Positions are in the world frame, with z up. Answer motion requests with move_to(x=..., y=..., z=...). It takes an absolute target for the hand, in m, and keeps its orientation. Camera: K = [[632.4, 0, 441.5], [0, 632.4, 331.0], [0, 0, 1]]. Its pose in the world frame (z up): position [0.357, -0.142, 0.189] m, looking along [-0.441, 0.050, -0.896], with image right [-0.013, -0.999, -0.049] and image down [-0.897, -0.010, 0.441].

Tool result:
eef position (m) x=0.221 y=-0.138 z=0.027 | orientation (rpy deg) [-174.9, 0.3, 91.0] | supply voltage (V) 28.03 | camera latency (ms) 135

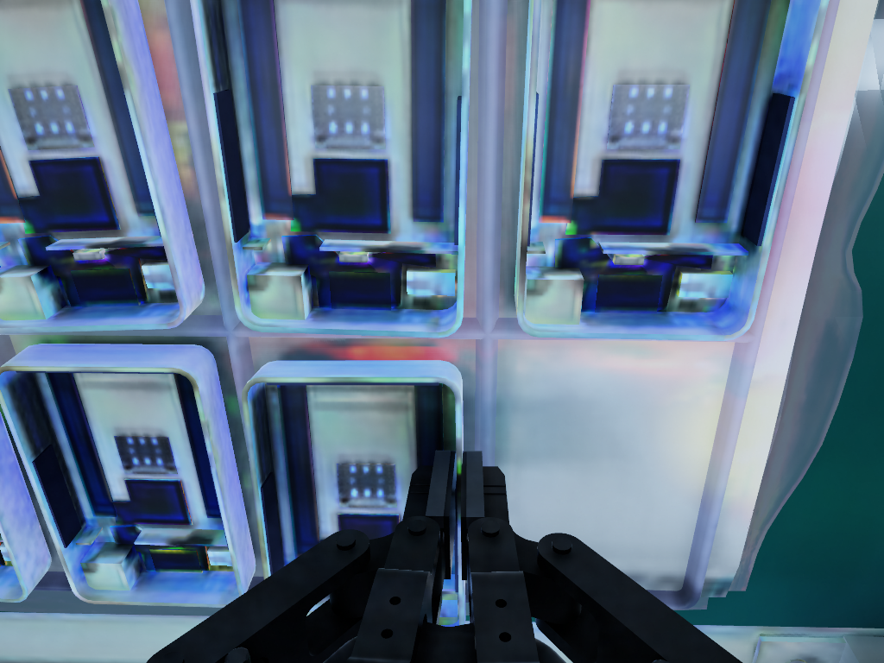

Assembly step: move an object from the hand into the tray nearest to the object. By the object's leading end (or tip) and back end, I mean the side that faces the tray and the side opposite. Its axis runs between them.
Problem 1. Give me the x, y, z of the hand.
x=0.221 y=-0.138 z=0.027

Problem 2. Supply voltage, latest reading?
28.03 V

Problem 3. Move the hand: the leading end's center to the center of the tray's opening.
move_to(x=0.222, y=-0.137, z=0.018)
